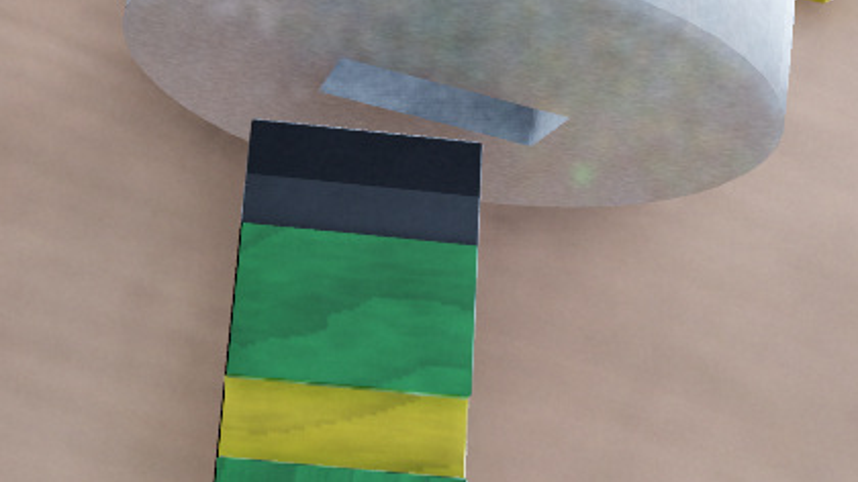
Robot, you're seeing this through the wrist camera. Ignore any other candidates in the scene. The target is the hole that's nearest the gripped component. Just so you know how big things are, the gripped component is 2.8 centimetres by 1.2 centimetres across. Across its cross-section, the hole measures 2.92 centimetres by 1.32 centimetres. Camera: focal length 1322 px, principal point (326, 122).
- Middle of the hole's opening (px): (441, 104)
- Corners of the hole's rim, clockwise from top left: (341, 57), (570, 117), (531, 146), (318, 91)
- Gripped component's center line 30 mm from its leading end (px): (344, 388)
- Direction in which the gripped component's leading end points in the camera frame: [0.08, -0.94, 0.33]
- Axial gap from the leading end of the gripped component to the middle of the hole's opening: 7 mm
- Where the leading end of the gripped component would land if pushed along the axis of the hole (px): (372, 92)
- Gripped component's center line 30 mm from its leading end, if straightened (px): (316, 384)
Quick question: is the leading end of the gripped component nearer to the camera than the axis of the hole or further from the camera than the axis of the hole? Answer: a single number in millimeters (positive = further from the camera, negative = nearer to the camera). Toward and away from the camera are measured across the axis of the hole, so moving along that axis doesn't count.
0
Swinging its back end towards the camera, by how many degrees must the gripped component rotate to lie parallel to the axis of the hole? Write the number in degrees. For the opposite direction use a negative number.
-0.4
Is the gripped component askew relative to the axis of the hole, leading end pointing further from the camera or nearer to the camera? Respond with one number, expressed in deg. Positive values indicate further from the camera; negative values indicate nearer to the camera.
0.4
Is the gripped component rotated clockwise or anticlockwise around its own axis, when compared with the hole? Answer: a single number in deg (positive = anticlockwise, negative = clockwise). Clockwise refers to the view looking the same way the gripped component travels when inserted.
7.9
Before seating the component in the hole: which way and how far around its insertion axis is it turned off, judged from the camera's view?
counterclockwise 7.9°
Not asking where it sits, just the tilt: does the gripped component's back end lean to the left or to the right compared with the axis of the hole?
Right
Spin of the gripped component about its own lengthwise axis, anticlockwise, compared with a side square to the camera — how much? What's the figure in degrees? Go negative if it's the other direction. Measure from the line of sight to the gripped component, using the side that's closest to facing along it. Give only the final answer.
-4.9
